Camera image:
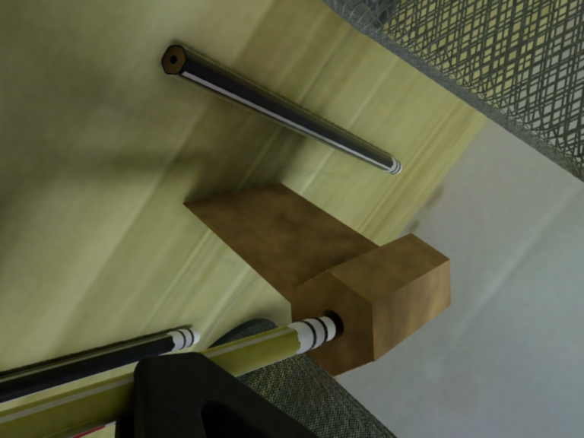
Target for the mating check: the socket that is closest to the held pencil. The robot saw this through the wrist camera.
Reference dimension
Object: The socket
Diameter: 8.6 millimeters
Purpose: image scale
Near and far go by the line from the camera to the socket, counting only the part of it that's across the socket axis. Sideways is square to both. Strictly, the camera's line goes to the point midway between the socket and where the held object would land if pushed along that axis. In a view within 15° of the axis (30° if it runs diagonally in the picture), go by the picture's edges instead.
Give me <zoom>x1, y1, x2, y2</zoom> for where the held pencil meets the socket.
<zoom>270, 270, 380, 380</zoom>
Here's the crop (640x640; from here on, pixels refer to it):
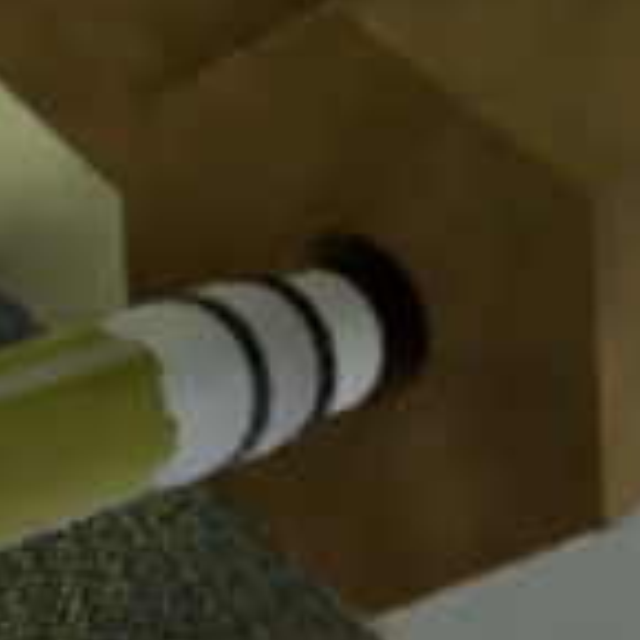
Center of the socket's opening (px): (350, 318)
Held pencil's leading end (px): (331, 337)
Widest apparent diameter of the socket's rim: 187 px
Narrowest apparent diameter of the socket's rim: 141 px
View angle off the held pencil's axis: 37°
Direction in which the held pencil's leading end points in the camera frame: [0.61, -0.05, 0.79]
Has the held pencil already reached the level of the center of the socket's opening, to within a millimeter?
Yes
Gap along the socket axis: 0.0007 m
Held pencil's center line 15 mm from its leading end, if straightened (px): (144, 445)
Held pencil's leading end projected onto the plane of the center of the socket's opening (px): (338, 333)
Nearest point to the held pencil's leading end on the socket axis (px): (342, 322)
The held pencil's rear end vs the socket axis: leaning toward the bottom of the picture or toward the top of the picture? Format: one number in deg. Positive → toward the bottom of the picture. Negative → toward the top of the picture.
-7
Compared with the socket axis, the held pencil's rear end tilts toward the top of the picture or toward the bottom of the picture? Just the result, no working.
Up
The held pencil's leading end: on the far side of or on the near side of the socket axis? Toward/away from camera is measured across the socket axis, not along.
Far side
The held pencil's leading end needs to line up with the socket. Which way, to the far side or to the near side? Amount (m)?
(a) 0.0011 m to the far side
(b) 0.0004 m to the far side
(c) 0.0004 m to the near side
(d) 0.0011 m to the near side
d
